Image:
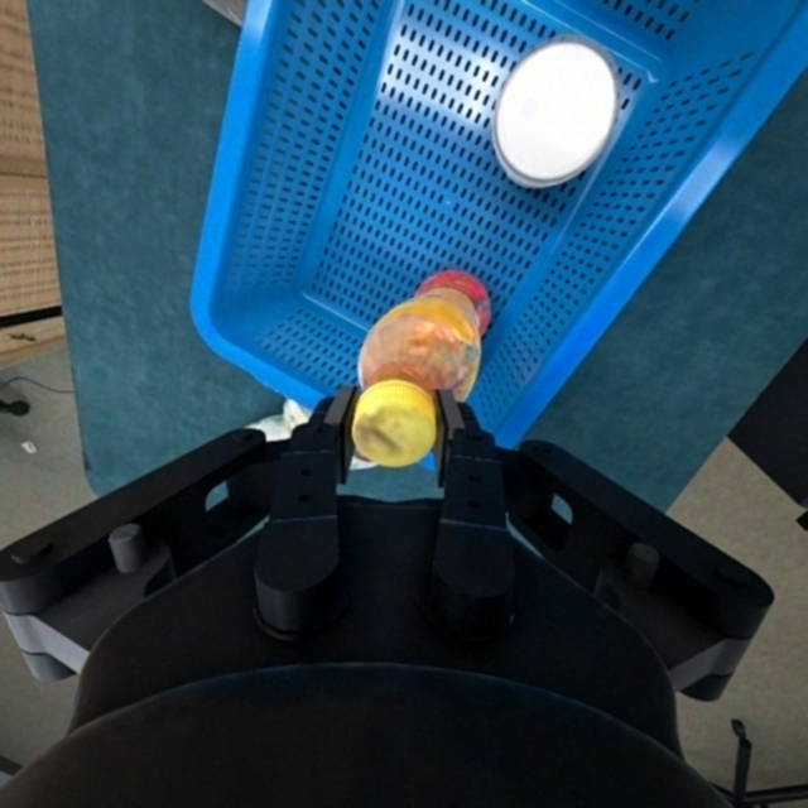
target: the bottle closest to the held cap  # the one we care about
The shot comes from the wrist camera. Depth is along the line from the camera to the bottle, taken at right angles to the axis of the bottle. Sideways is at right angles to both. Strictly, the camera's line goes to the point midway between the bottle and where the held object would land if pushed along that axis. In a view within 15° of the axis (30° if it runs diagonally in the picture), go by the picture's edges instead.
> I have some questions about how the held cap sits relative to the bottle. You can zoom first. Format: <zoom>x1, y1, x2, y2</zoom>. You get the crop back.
<zoom>310, 330, 480, 500</zoom>
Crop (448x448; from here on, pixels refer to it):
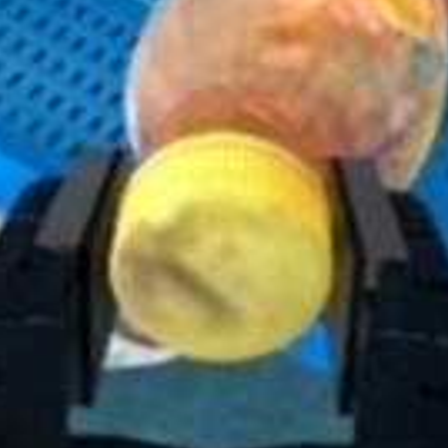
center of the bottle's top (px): [221, 197]
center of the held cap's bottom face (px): [224, 224]
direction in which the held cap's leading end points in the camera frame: [0.00, -0.52, 0.85]
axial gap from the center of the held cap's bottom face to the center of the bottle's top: 21.5 mm
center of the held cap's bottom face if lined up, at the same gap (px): [188, 257]
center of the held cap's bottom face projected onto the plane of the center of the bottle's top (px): [255, 167]
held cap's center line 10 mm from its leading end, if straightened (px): [207, 256]
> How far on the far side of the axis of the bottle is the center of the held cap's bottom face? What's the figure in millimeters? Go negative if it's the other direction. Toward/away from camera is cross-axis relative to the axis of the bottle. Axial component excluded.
-7.9
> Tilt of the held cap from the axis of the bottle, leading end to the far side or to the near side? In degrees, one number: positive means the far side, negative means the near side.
-1
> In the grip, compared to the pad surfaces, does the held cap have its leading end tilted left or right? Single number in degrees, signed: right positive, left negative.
0
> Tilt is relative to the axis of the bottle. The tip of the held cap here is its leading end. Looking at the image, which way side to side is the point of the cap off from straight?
Left
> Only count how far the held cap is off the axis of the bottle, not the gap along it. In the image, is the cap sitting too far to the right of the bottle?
Yes
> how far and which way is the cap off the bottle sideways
2.4 mm right
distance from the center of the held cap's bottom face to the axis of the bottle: 8.2 mm
